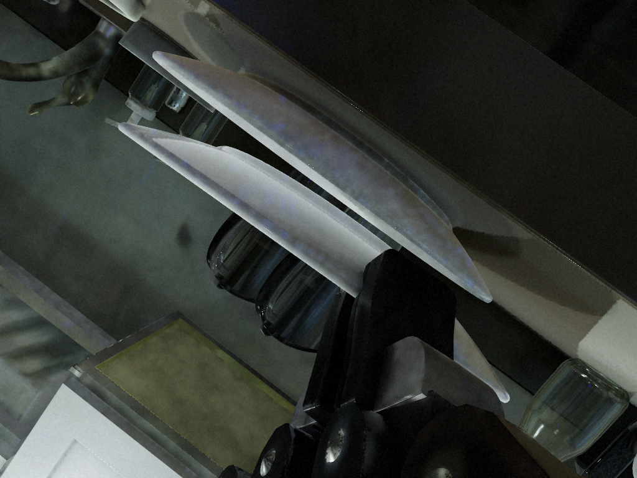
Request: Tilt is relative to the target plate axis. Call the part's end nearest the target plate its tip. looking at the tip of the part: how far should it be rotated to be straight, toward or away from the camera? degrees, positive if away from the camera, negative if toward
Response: -11.0°
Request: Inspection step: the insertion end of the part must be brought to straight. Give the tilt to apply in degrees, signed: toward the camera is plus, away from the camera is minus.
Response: 11.0°
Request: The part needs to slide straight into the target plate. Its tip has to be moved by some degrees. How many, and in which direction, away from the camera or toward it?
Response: 11.0 degrees, toward the camera.
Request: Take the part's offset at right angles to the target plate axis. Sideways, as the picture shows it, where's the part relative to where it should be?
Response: Too far right
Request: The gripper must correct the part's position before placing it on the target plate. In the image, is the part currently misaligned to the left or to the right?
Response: To the right
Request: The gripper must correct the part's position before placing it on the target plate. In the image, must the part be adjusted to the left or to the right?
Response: To the left
